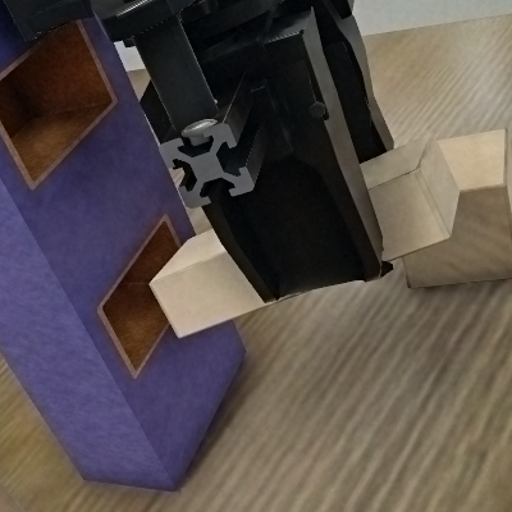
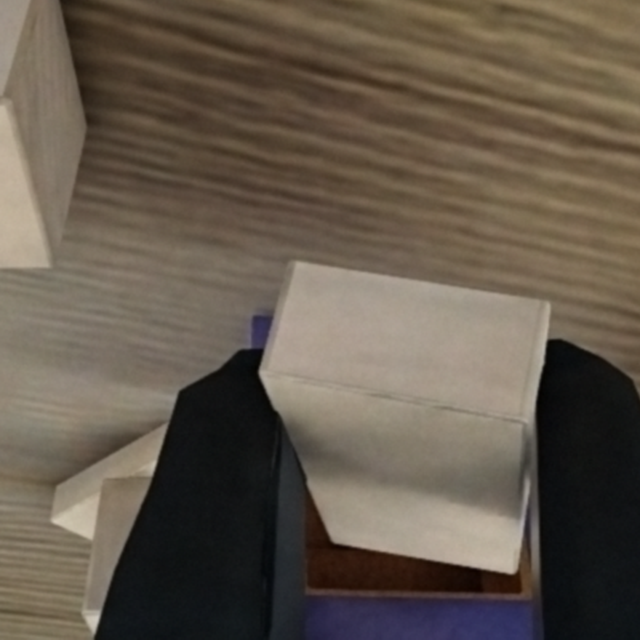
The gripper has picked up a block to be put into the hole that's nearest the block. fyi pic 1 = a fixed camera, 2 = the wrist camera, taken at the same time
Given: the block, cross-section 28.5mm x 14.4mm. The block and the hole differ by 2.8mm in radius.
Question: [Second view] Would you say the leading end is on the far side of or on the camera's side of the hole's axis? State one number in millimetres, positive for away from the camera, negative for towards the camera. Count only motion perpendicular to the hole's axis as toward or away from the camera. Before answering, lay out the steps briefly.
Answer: The second view: leading end at (429, 513), hole at (411, 533)
The first view: leading end at (182, 287), hole at (151, 293)
Let g be the gap along the axis, d the offset away from the second view's camera, and s the offset to the right in the second view
s ≈ 1.7 mm
In the second view it looks 3.7 mm out along the axis: 0.51 g + 0.86 d - 0.01 s = 3.7
In the first view it looks 7.2 mm out along the axis: 0.82 g + 0.18 d - 0.54 s = 7.2
Solving: g = 10.3 mm, d = -1.8 mm
=> -1.8
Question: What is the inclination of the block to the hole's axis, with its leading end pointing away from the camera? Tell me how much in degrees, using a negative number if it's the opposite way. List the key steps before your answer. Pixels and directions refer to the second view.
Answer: Leading end at (429, 513)
50 mm back along its center line: (410, 377)
If it were straight, that would be at (502, 298)
The difference has a component of 90.0 px towards the camera
At about 6.6 px/mm, that's 90.0 / 6.6 = 13.6 mm
Its tail end leans asin(13.6 / 50) = 16° that way, so its leading end points away from the camera
=> 16
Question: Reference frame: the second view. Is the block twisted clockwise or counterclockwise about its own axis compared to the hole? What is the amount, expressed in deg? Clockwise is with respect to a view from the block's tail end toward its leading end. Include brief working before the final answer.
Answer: Across its leading end, its midline runs from (338, 497) to (523, 530)
Matched to the hole, that would run from (335, 519) to (523, 508)
So it's rolled about 14° clockwise
=> clockwise, 14°
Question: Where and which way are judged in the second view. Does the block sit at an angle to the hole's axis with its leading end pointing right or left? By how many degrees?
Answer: right, 8°
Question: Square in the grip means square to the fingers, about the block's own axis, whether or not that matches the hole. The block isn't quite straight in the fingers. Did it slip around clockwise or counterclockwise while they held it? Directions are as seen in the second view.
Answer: It slipped around clockwise, 12 degrees.
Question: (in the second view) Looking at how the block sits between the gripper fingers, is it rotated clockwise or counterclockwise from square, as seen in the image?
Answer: Clockwise
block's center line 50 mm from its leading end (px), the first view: (389, 202)
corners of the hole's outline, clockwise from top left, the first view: (165, 218), (193, 281), (136, 372), (101, 307)
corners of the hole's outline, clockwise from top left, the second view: (305, 475), (508, 483), (523, 594), (304, 588)
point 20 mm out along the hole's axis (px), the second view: (433, 466)
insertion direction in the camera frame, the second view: [-0.13, 0.65, 0.74]
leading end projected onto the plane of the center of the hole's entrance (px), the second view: (418, 546)
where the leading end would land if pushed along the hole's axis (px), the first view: (146, 288)
